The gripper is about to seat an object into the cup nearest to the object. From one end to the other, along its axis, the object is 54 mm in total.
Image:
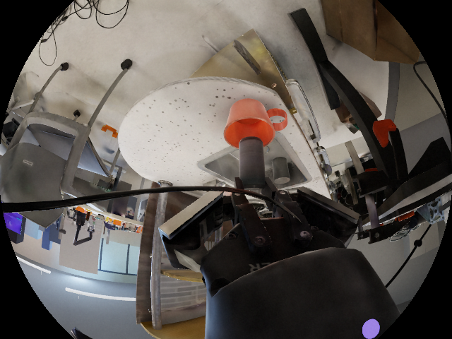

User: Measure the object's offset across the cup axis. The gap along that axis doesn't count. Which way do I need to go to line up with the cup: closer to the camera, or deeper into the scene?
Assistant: Closer to the camera.

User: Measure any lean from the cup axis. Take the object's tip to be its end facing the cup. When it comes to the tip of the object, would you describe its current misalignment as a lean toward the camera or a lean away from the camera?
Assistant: Toward

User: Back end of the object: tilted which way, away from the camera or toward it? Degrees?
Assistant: Away from the camera, 15°

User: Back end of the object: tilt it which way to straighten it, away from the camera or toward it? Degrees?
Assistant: Toward the camera, 15°
